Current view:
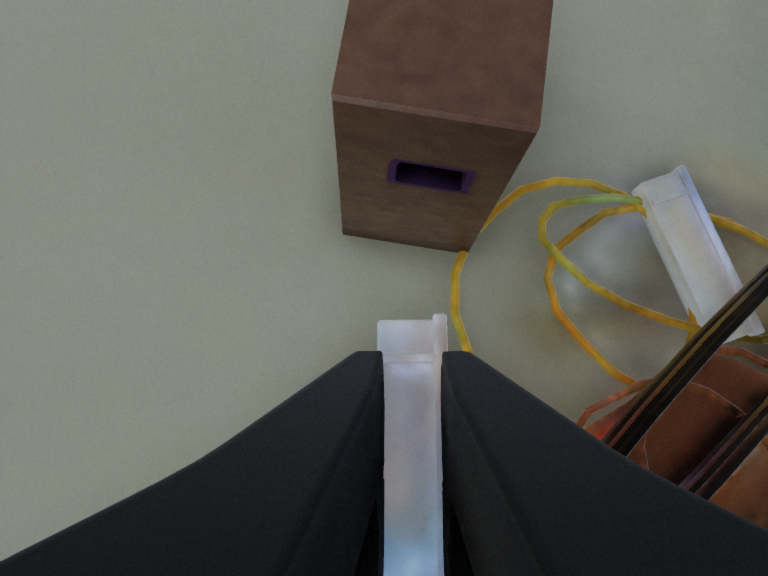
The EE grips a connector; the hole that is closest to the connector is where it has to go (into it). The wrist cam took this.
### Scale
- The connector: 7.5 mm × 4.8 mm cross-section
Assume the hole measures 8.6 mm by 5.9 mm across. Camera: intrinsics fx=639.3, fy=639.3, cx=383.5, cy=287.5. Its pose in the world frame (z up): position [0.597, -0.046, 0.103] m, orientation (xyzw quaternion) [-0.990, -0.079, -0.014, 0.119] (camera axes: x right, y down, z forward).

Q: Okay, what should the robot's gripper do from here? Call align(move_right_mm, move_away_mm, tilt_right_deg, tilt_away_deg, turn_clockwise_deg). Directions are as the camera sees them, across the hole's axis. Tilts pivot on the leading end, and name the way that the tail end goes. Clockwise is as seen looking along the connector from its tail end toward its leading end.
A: align(-0.4, 4.3, -9, 0, 6)

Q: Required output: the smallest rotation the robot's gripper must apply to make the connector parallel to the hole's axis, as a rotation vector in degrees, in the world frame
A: [0, 0, -9]

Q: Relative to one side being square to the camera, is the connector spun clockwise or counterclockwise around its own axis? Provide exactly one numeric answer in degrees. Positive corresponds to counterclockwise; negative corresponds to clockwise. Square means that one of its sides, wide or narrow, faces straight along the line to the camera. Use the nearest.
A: 1

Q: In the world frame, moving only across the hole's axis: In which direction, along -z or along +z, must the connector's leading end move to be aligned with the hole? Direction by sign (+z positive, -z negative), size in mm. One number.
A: -4.3

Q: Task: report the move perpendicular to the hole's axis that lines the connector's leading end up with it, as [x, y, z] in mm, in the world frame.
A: [-0.1, 0.0, -4.3]
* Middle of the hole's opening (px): (429, 177)
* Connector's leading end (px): (412, 317)
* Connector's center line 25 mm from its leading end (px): (414, 560)
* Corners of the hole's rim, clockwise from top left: (397, 161), (467, 172), (460, 191), (394, 180)
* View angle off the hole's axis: 66 degrees
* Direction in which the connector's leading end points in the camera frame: [0.00, -0.97, 0.24]
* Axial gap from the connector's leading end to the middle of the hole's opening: 18.8 mm
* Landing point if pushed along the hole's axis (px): (434, 162)
